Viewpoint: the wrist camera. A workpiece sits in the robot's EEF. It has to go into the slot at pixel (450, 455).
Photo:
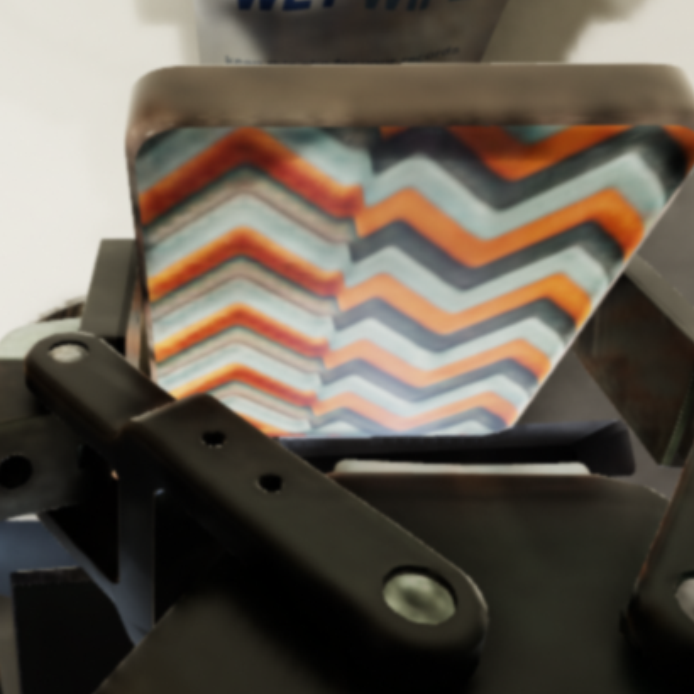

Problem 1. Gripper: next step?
Swing the workpiece's rear end 5.8° to the left and 14.9° toward the bottom of the picture, pivoting on its leading end. Move the workpiece 27.2 mm to the right and 9.0 mm toward the bottom of the picture. Then push it straight in.

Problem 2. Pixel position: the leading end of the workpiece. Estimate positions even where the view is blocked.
(331,415)

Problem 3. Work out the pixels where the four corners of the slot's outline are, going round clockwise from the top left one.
(273,436), (626,419), (637,475), (276,491)

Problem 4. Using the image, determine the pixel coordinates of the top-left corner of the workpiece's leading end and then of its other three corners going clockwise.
(171,393), (487,390), (497,437), (170,440)

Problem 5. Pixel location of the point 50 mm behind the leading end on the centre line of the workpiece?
(364,299)

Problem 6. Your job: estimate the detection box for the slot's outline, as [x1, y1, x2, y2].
[273, 419, 637, 491]

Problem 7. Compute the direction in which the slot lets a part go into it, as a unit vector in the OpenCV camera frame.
[0.10, 0.33, 0.94]

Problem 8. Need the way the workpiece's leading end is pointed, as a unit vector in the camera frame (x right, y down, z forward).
[-0.01, 0.56, 0.83]

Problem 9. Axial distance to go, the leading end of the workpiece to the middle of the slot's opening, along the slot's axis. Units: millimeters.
Can't tell exactly when looking along the axis: roughly 0 to 12 mm. A side view would settle it.

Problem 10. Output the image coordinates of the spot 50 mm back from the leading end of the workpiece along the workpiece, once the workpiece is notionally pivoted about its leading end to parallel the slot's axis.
(340,365)

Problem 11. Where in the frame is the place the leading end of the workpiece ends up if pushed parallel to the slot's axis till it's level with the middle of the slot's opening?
(330,419)

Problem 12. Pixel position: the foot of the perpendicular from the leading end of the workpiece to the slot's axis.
(454,452)
